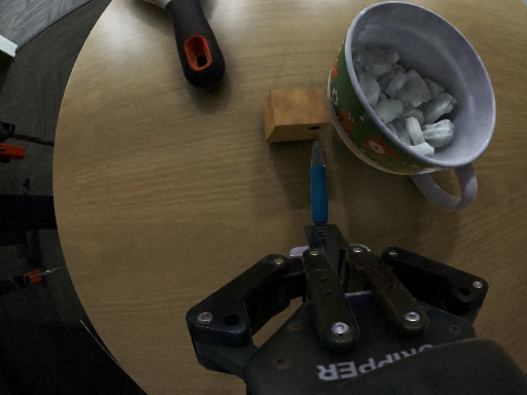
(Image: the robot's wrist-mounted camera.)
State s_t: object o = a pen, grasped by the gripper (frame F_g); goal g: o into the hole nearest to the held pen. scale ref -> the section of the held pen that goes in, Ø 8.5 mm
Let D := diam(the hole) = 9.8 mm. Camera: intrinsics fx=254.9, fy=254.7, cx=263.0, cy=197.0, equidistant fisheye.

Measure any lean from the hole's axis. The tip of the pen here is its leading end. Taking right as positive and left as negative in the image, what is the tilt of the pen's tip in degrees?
5°
